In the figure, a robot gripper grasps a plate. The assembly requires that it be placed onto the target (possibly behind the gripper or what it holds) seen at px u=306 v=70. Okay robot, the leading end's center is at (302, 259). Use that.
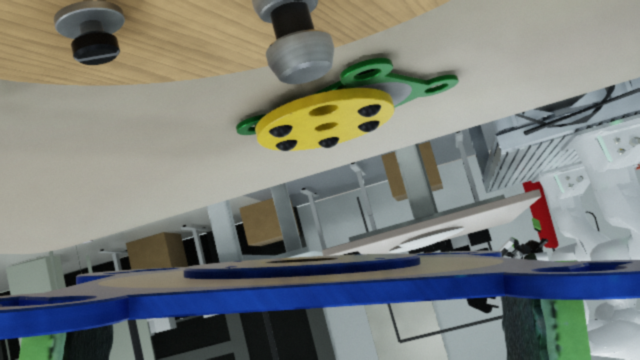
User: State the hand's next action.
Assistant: Swing the plate's tail end 11.6° right and 5.0° toward the camera, pivoting on its leading end. Shift the plate 9 mm right and 9 mm toward the camera. Then guide it straight on.
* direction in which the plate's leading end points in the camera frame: [-0.05, -1.00, 0.08]
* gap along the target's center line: 31 mm
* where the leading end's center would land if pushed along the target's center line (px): (261, 98)
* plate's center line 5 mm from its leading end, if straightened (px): (309, 286)
